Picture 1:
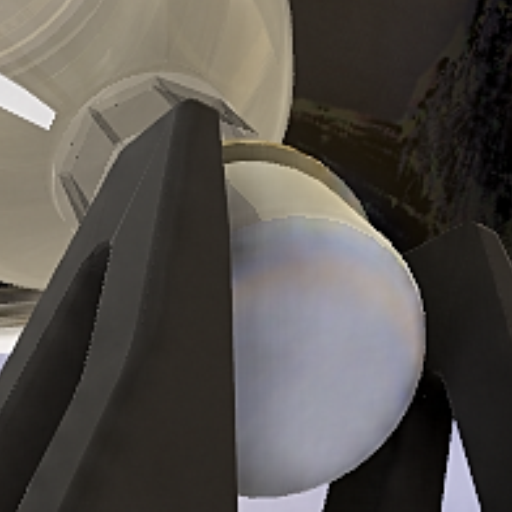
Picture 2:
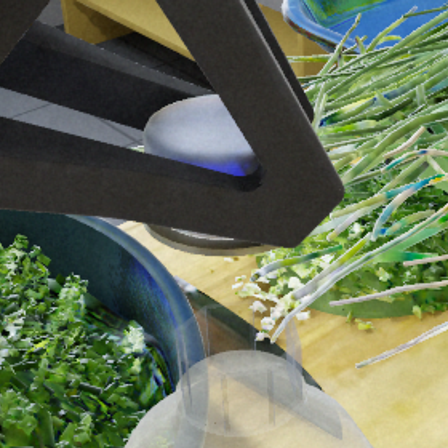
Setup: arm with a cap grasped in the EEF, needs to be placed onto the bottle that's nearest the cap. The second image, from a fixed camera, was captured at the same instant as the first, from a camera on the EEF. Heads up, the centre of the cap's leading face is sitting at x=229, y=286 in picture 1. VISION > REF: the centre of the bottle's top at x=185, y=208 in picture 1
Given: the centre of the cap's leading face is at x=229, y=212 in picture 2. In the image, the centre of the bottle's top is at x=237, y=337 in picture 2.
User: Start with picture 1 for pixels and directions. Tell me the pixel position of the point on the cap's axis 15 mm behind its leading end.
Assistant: x=274, y=347

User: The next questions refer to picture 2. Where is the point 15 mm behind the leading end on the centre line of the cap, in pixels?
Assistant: x=226, y=138

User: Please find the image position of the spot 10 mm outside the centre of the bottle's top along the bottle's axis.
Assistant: x=235, y=296

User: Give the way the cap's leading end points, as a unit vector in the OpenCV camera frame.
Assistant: [-0.01, 0.85, 0.53]

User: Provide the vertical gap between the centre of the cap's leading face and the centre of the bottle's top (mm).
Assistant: 26.5 mm

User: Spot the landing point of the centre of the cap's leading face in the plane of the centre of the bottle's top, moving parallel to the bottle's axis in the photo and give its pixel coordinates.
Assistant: x=236, y=324

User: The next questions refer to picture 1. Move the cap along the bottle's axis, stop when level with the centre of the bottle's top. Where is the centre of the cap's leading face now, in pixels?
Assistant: x=157, y=195

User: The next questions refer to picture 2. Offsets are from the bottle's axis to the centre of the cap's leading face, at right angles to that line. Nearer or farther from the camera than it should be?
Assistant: farther

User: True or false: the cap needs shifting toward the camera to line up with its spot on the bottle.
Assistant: True

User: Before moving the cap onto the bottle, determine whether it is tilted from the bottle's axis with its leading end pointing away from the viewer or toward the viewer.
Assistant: Toward

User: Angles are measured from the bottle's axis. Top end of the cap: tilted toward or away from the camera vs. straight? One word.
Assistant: away
